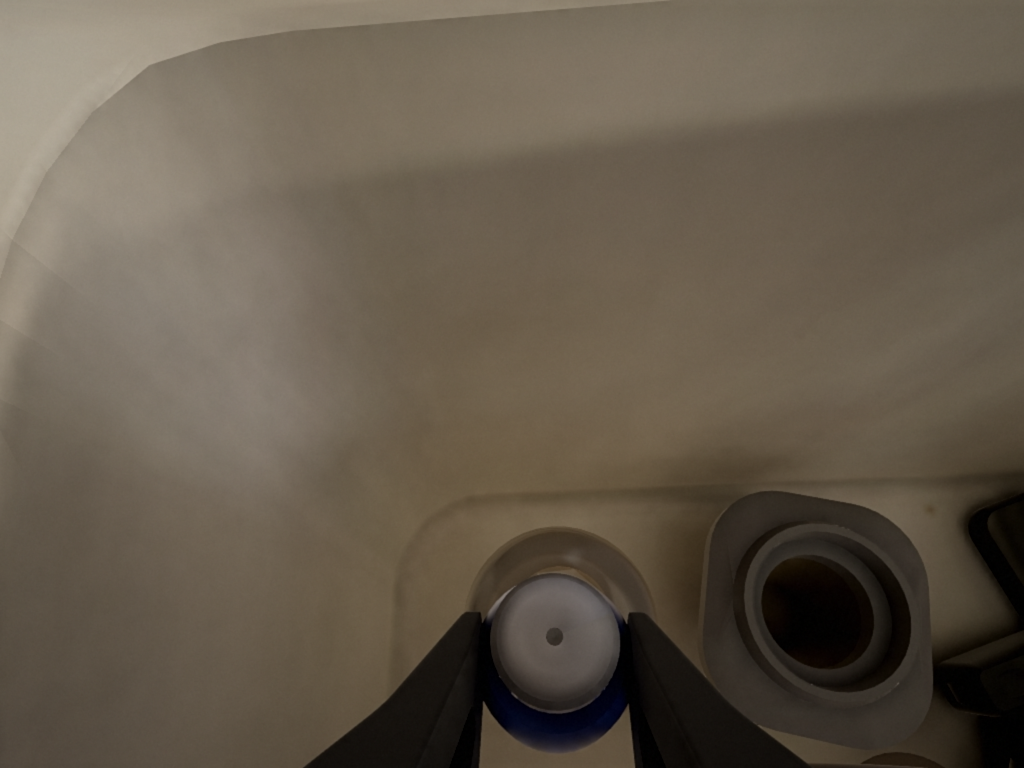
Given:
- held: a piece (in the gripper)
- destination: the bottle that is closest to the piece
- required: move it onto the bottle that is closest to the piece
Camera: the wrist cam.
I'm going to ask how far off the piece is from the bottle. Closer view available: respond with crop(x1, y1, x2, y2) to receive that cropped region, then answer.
crop(390, 478, 680, 768)
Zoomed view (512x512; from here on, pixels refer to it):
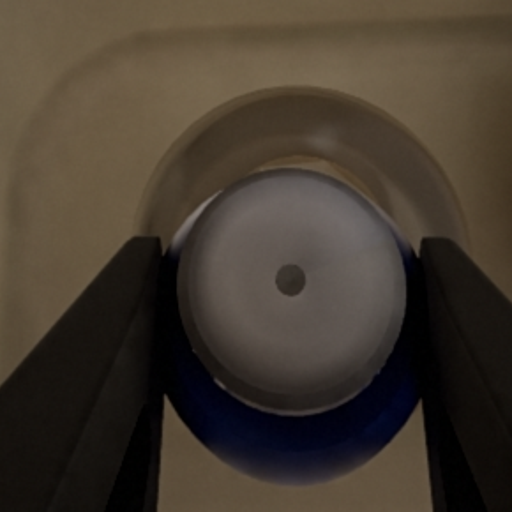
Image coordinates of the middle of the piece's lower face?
(291,337)
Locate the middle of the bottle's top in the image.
(302,245)
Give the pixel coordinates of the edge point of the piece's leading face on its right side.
(421,337)
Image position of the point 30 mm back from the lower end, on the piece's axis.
(290,280)
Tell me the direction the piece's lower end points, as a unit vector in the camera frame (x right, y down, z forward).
[0.06, 0.53, 0.84]
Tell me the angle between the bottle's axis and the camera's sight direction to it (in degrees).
2 deg
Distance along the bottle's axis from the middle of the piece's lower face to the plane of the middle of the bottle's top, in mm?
Hard to tell when looking along the axis: about 14 to 30 mm. A side view would help.
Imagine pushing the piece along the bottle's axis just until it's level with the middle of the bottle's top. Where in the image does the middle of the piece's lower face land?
(291,331)
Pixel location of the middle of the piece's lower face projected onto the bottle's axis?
(304,235)
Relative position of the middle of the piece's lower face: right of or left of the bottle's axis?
left
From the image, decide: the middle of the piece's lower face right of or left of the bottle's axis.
left
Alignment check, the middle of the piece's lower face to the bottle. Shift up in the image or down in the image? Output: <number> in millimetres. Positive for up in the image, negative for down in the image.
+10
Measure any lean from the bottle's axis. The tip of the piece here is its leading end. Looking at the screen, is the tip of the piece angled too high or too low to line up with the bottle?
Too low
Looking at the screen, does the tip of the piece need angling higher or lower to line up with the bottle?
Higher
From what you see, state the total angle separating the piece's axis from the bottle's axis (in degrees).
10 deg
